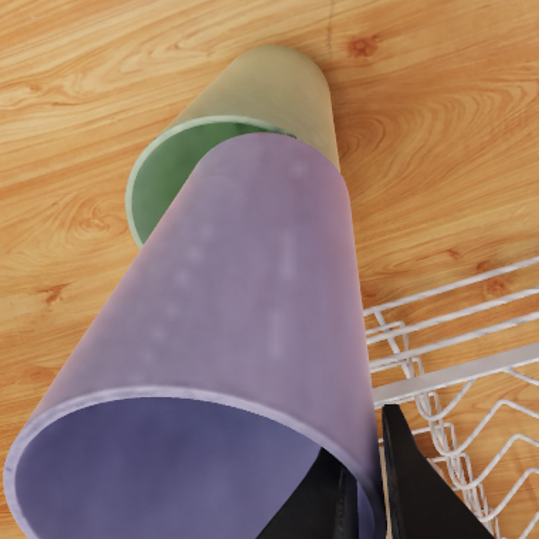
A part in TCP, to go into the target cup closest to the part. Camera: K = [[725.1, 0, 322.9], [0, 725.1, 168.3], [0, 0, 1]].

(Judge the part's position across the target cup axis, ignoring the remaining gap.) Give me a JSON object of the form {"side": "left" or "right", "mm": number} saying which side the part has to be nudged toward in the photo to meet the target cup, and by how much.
{"side": "left", "mm": 11.1}
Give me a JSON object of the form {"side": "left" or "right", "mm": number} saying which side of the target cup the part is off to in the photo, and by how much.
{"side": "right", "mm": 11.1}
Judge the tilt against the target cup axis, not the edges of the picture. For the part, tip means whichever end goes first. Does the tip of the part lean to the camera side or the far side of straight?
It leans to the camera side, by 5°.
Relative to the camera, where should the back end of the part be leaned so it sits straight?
Toward the camera
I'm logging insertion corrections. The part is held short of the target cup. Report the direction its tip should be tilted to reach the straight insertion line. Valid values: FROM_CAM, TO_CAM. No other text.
FROM_CAM
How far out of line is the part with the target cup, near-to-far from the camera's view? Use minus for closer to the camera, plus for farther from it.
-16.9 mm
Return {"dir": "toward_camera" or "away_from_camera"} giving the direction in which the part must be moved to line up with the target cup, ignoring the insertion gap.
{"dir": "away_from_camera"}
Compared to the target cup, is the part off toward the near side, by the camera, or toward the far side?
Toward the near side, 16.9 mm.
